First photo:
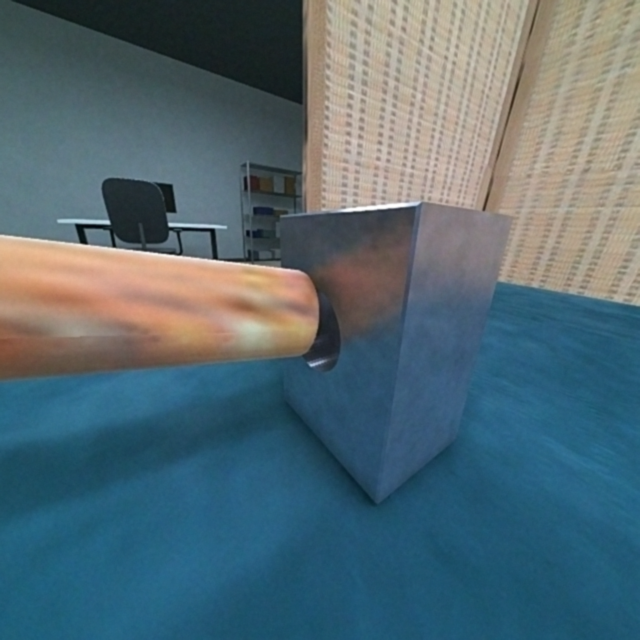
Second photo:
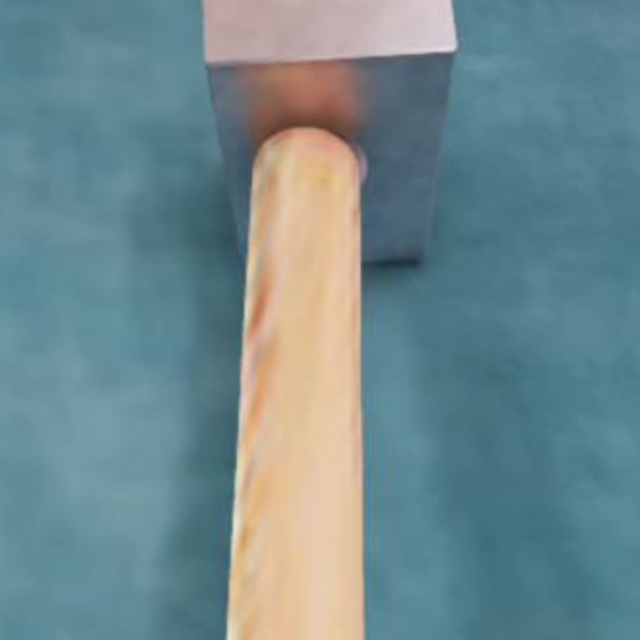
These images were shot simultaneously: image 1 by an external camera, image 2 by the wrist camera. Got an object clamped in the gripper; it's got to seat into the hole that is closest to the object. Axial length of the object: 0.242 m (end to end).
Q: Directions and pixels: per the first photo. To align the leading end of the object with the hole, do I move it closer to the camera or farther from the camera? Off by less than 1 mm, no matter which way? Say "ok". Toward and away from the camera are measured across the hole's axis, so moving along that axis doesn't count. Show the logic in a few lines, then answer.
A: The first photo: leading end at (298, 314), hole at (312, 330)
The second photo: leading end at (305, 170), hole at (312, 171)
Let g be the gap along the axis, d the offset away from the first photo's camera, and s the offset downward in the first photo
s ≈ -5.9 mm
In the first photo it looks 3.2 mm out along the axis: 0.86 g + 0.52 d + 0.02 s = 3.2
In the second photo it looks -1.6 mm across the axis (right is positive): -0.93 d + 0.37 s = -1.6
Solving: g = 4.2 mm, d = -0.6 mm
=> ok
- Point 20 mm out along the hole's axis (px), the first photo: (252, 344)
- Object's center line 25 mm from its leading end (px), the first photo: (210, 312)
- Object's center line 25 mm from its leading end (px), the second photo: (304, 247)
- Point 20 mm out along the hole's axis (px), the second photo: (317, 239)
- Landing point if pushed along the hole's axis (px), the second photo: (304, 155)
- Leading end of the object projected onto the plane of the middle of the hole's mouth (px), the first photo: (310, 311)

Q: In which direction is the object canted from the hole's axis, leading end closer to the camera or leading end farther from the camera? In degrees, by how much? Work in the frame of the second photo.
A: 9° farther

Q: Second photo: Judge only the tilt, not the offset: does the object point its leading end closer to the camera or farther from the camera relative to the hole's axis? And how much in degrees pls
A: 9° farther
